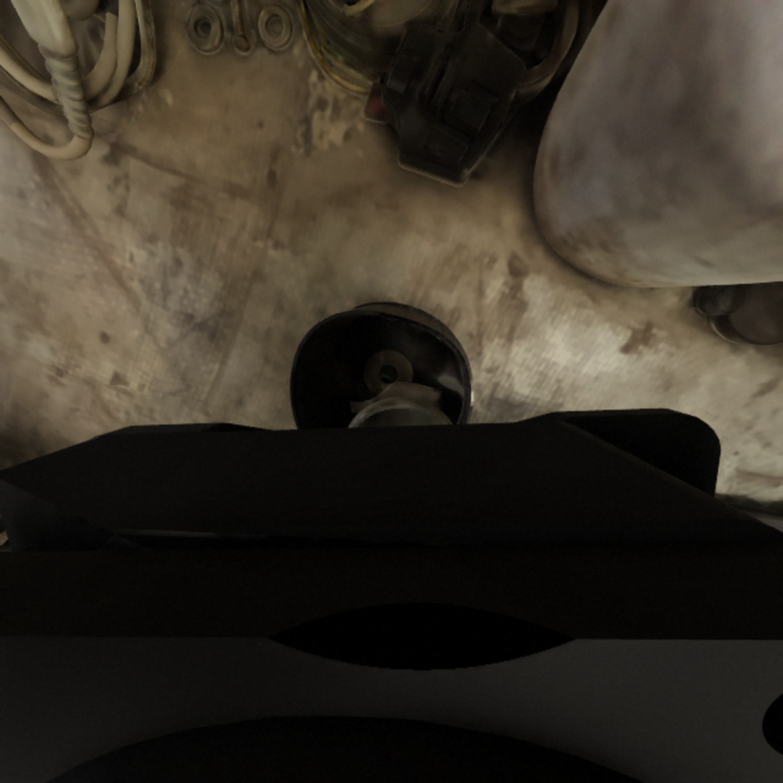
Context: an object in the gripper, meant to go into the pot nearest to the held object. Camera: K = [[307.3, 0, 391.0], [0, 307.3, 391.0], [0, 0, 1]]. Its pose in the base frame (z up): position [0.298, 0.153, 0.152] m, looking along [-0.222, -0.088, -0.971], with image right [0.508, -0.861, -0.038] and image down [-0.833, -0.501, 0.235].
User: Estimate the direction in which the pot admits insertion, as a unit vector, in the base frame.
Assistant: [0.00, 0.00, -1.00]
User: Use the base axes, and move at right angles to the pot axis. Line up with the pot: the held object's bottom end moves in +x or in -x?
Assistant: +x
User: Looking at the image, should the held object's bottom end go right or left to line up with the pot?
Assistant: Left
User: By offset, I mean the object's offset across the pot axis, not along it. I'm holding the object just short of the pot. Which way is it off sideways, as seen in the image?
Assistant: Right.
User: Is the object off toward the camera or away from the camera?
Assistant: away from the camera
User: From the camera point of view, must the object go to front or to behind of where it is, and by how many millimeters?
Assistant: To front, 14 mm
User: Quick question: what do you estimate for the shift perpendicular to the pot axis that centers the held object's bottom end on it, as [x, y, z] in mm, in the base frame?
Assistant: [8.2, 16.2, 0.0]
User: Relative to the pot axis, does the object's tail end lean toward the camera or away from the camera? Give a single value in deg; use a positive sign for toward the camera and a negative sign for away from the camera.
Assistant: -10
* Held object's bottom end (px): (400, 448)
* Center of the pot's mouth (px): (375, 406)
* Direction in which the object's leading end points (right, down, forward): [0.06, -0.39, 0.92]
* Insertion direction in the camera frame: [0.04, -0.24, 0.97]
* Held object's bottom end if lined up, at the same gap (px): (374, 410)
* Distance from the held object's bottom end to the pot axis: 18 mm
